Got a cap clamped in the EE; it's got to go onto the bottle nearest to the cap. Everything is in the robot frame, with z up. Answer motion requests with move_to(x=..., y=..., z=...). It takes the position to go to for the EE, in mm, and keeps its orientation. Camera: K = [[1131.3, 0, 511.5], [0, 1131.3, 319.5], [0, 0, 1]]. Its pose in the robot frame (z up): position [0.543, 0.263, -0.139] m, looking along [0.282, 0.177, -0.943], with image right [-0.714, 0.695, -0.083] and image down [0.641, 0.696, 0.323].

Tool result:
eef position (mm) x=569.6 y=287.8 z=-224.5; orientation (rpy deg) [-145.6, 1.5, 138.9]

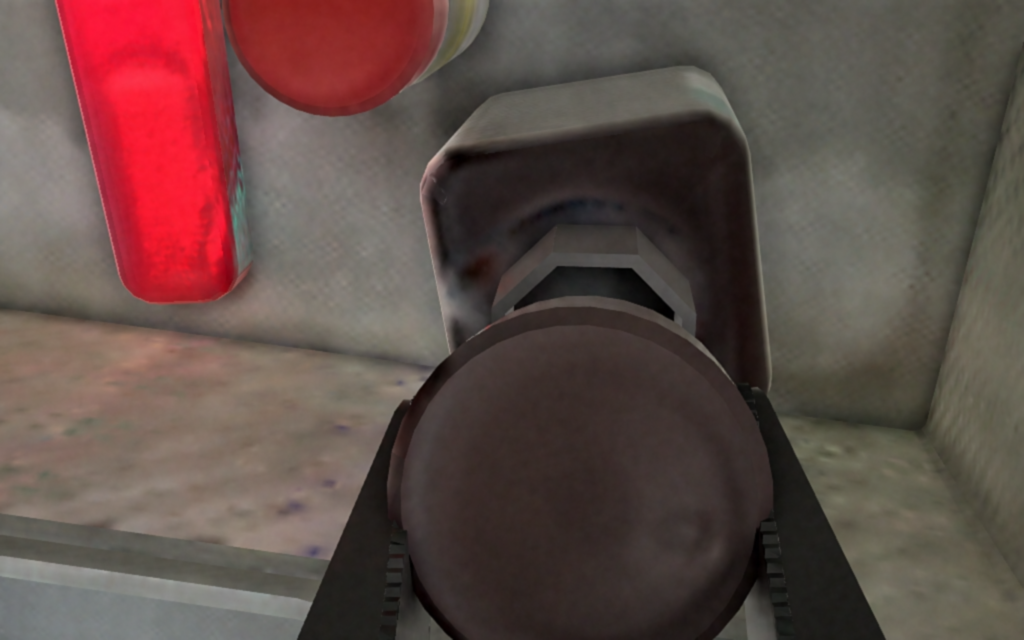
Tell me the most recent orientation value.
[-145.6, 1.5, 138.9]

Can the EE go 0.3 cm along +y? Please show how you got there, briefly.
Now at x=569.6 y=287.8 z=-224.5
Move by x=0.0 y=3.0 z=0.0
x: 569.6 + 0.0 = 569.6
y: 287.8 + 3.0 = 290.8
z: -224.5 + 0.0 = -224.5
Answer: move_to(x=569.6, y=290.8, z=-224.5)
